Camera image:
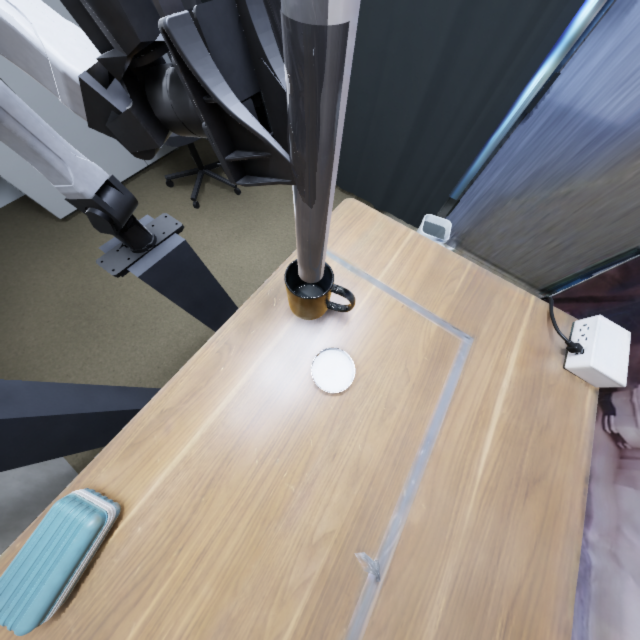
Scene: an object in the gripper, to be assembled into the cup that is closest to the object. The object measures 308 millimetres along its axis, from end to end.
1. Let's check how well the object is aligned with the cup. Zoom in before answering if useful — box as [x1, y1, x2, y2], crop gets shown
[220, 180, 360, 320]
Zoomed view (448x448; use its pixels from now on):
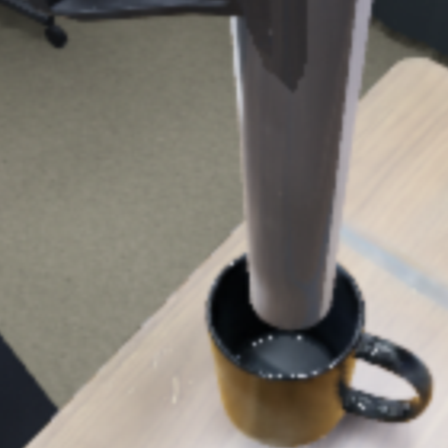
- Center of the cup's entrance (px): (286, 308)
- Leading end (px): (291, 296)
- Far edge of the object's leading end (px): (292, 263)
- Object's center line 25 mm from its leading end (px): (292, 269)
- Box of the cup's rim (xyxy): [211, 247, 359, 373]
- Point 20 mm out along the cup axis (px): (286, 287)
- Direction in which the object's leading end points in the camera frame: [-0.06, 0.36, 0.93]
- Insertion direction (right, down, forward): [-0.06, 0.36, 0.93]
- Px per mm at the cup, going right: 1.8

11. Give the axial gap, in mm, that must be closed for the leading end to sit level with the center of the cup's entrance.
Can't tell exactly at this size: about 0 to 8 mm. A closer look would settle it.
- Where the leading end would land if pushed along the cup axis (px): (291, 299)

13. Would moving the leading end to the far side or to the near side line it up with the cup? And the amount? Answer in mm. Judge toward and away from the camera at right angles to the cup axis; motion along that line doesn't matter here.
6 mm to the near side

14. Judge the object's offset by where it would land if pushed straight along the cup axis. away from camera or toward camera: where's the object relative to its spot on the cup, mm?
away from camera, 6 mm
